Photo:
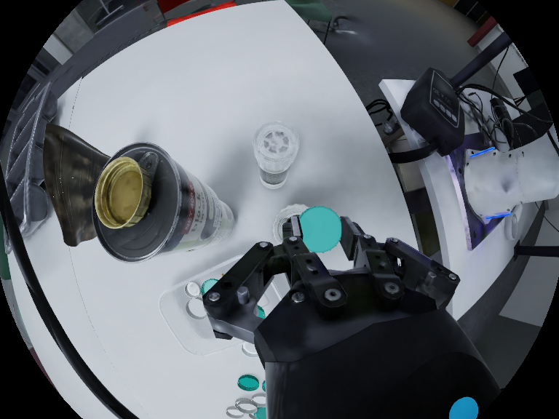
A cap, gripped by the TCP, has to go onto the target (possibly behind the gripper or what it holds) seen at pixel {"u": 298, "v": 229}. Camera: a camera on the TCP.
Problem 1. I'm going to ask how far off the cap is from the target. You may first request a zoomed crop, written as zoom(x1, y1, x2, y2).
zoom(230, 140, 390, 300)
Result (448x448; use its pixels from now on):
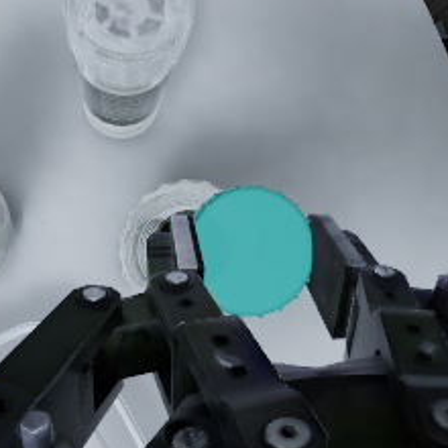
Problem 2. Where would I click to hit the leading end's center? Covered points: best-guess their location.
(246, 251)
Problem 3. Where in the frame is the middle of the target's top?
(190, 250)
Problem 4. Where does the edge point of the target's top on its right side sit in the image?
(261, 249)
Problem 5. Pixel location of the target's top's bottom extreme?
(190, 322)
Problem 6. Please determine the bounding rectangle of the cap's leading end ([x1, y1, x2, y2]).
[182, 186, 307, 316]
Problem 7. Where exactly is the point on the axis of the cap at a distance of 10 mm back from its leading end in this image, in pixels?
(252, 251)
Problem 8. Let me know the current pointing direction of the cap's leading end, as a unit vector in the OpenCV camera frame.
[0.02, 0.09, 1.00]
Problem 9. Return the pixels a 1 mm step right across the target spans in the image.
3.0
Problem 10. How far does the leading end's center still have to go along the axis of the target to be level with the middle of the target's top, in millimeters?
Hard to tell when looking along the axis: about 5 to 24 mm. A look from the side would help.
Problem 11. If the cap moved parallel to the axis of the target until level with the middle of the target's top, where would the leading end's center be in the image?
(239, 251)
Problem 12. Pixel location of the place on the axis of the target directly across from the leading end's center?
(195, 250)
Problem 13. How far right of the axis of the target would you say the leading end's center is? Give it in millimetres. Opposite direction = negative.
+16.1
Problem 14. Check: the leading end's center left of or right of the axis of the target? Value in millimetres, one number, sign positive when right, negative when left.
+16.1
